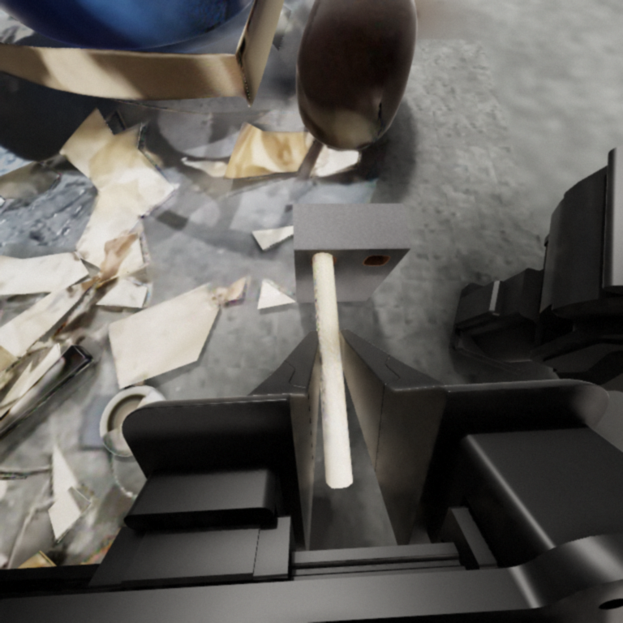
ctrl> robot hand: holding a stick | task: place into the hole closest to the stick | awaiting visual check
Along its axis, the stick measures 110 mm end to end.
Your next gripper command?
Move the stick 7 mm further from the camera. Then guide it straight in.

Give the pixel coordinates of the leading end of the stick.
[322, 255]

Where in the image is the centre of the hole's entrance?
[323, 261]

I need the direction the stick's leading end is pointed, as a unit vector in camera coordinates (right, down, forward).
[-0.05, -0.96, 0.27]

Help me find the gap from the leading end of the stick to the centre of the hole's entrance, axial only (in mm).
0

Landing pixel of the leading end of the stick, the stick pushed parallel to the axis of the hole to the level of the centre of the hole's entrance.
[322, 255]
